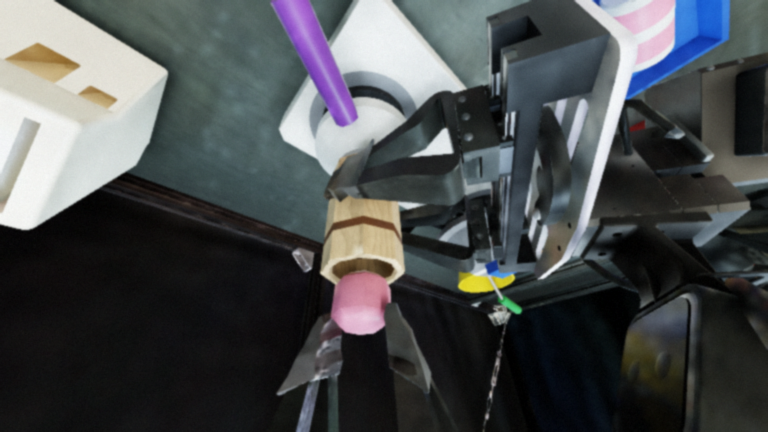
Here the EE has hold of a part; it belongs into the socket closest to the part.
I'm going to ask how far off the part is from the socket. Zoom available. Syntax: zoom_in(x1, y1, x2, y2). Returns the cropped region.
zoom_in(280, 230, 410, 360)
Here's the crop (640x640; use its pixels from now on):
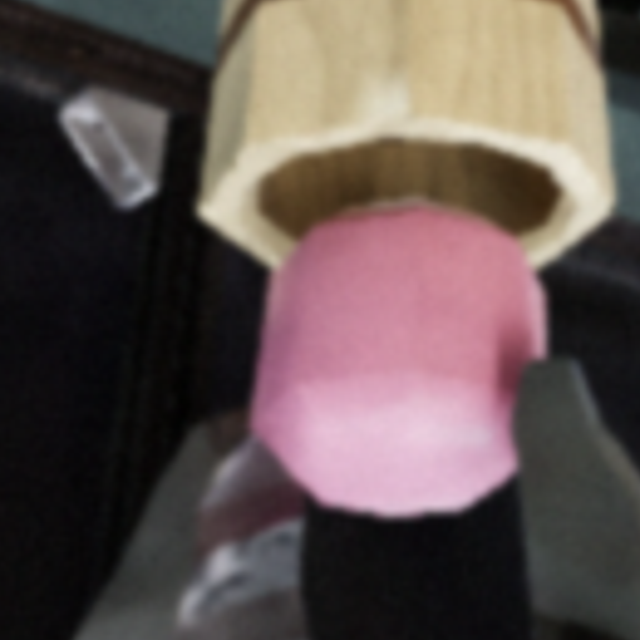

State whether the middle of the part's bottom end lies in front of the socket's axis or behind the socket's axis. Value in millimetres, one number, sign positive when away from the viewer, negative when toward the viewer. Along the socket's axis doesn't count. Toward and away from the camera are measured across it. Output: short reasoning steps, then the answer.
Leading end at (410, 245), socket at (409, 214)
Gap along the axis ≈ 2.7 mm
Pushed straight in, it lands at (410, 221)
Its miss has a component of 7.6 px away from the viewer
Scale that way ≈ 3.76 px/mm
Offset = 7.6 / 3.76 = 2.0 mm
Answer: +2.0

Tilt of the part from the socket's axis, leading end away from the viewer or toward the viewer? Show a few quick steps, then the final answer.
Leading end at (410, 245)
20 mm back along its center line: (401, 428)
If it were straight, that would be at (408, 436)
The difference has a component of 6.6 px toward the viewer
At about 2.78 px/mm, that's 6.6 / 2.78 = 2.4 mm
Its rear end leans asin(2.4 / 20) = 7° that way, so its leading end points away from the viewer
Answer: Away
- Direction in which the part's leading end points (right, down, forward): [-0.01, -0.72, 0.69]
